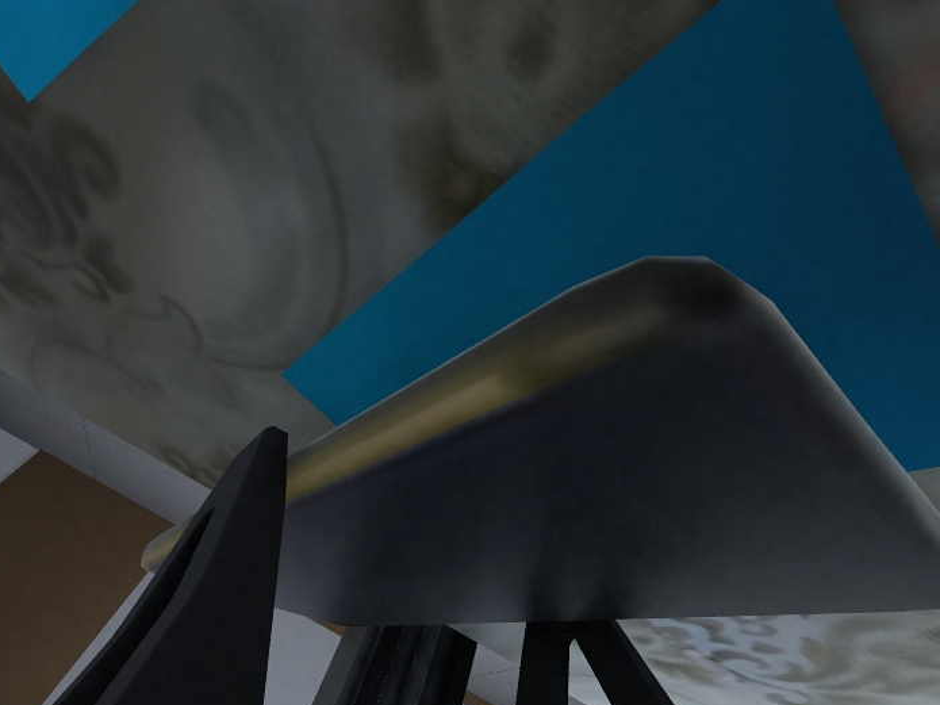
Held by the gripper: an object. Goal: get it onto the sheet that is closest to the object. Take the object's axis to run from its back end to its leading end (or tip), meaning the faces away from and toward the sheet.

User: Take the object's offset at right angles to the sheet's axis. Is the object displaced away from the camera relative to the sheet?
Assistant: Yes
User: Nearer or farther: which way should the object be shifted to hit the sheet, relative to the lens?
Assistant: Nearer
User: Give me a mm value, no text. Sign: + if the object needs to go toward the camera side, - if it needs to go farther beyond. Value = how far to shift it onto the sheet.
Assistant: 14
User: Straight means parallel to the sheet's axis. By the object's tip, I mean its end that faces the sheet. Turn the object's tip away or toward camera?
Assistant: away
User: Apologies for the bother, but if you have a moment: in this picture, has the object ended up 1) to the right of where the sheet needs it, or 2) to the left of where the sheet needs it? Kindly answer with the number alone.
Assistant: 2
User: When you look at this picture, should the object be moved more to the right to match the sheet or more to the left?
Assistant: right
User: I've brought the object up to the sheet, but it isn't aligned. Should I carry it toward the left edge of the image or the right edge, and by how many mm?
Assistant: The right edge, 22 mm
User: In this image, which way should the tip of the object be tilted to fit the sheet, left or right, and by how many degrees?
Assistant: Right, 12 degrees
